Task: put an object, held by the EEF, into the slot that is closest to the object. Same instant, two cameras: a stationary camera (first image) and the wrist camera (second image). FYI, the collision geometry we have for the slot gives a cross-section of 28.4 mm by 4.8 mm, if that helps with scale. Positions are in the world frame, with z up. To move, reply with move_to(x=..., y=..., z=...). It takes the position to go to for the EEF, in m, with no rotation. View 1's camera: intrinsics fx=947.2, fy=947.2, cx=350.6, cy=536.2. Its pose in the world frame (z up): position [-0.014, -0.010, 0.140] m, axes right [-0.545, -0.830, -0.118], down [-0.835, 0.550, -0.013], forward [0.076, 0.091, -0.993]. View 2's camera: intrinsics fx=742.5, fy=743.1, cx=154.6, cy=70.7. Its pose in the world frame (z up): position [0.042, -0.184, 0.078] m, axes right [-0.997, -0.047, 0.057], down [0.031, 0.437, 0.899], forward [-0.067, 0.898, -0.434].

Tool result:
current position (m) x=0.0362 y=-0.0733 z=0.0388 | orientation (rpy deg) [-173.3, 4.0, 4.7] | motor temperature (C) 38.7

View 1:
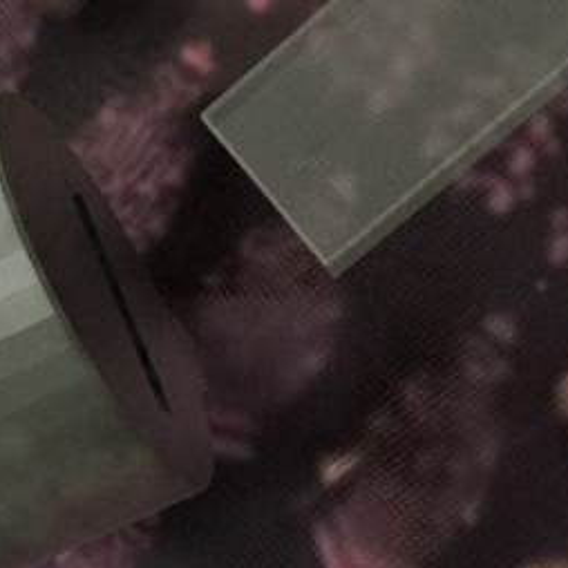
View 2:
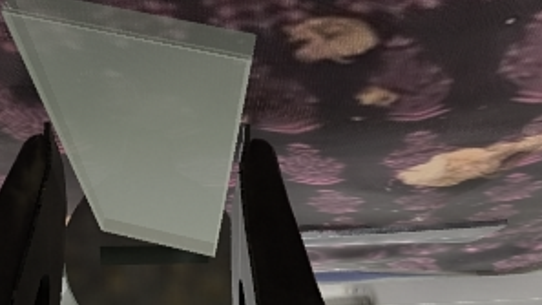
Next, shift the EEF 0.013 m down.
move_to(x=0.0362, y=-0.0733, z=0.0258)
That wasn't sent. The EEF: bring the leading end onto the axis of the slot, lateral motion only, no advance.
move_to(x=0.0328, y=-0.0727, z=0.0386)
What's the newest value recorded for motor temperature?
38.7 C
